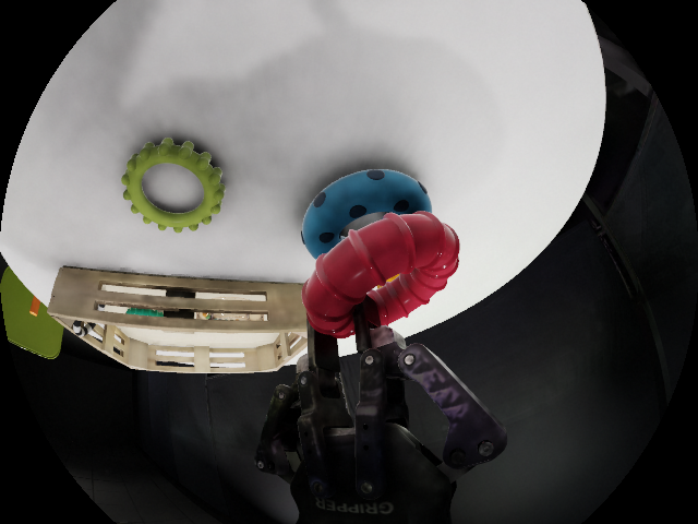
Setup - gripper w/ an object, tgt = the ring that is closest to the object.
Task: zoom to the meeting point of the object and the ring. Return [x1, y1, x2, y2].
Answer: [250, 100, 510, 360]
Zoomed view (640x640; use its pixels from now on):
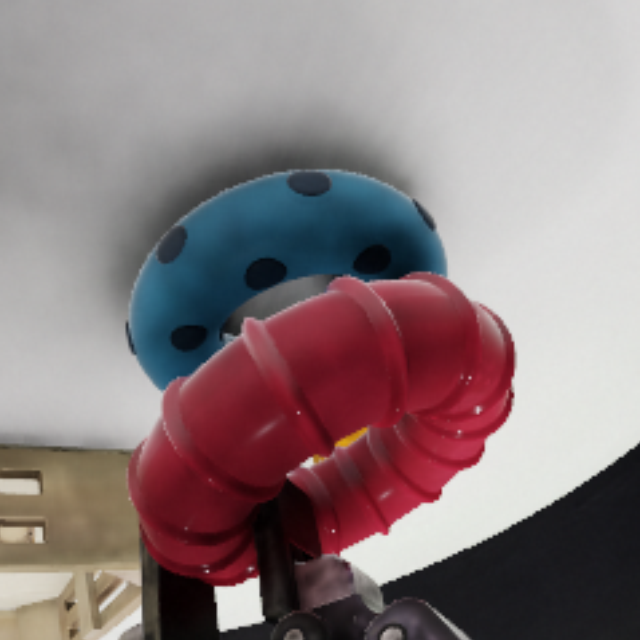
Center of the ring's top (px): [307, 350]
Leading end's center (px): [305, 402]
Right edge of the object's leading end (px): [446, 326]
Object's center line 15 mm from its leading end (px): [333, 451]
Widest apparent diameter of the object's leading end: 328 px
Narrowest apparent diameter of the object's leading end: 168 px
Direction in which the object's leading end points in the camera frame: [-0.39, -0.75, 0.54]
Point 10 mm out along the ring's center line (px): [317, 379]
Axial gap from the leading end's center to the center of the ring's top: 22.6 mm
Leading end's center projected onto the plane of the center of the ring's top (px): [282, 329]
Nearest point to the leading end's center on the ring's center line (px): [330, 419]
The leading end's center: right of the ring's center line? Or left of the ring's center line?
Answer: Left
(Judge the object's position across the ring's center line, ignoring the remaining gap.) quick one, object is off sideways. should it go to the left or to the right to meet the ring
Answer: to the right
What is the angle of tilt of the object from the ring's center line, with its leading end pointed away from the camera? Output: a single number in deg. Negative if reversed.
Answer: +2
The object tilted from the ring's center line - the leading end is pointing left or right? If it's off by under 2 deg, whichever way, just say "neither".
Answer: Left
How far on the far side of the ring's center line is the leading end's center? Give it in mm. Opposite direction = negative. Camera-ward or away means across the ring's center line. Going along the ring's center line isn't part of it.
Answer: -13.5
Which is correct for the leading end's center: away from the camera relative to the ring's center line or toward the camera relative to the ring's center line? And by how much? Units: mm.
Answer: 13.5 mm toward
